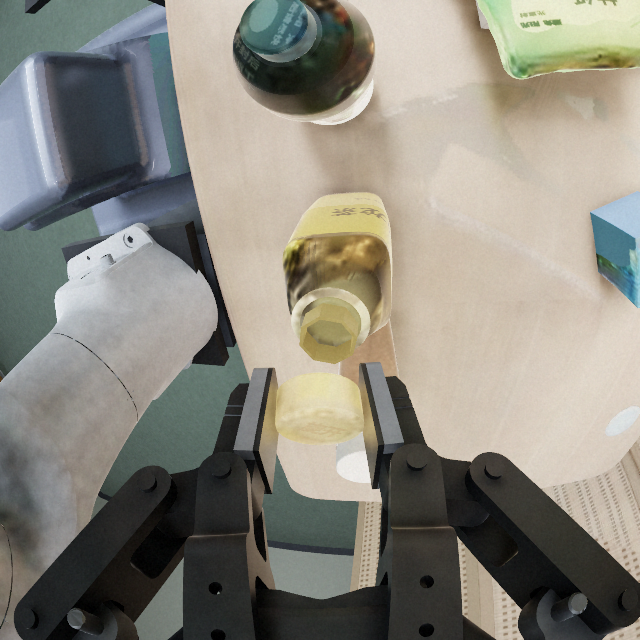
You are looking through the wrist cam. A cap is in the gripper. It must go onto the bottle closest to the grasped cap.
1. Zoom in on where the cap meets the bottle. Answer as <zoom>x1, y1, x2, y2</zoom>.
<zoom>230, 270, 430, 470</zoom>
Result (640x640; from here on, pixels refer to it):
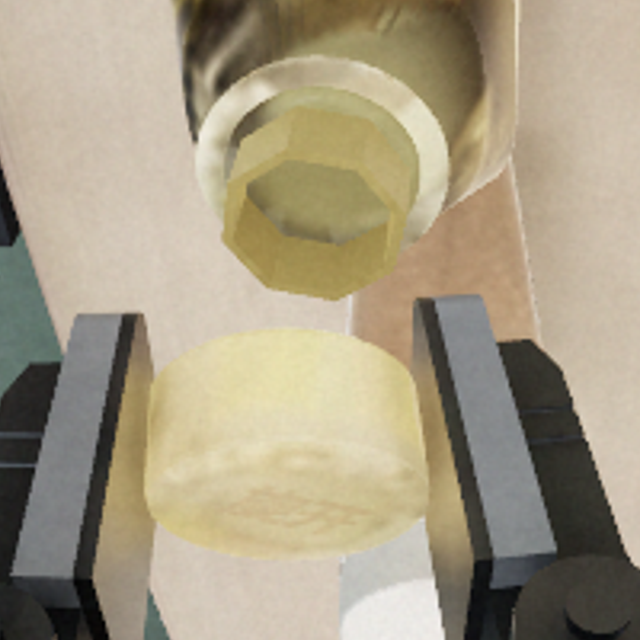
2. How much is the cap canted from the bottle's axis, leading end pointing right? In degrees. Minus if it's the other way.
-10
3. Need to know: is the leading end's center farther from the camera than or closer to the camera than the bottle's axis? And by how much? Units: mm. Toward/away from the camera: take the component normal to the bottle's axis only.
Farther, 3 mm
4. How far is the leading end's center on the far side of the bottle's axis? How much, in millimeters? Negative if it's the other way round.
3
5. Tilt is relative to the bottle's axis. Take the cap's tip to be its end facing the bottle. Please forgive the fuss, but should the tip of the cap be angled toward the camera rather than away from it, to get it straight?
No
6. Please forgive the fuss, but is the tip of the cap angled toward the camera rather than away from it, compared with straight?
Yes
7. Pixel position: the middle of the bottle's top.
[312, 229]
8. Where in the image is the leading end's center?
[282, 398]
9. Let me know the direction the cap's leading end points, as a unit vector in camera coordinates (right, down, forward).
[-0.01, -0.71, 0.70]
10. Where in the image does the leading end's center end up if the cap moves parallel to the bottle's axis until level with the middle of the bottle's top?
[312, 249]
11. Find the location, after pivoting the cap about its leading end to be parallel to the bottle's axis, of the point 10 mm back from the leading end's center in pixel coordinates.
[268, 467]
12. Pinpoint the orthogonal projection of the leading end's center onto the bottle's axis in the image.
[281, 378]
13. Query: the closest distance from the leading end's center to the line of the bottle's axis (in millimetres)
3 mm
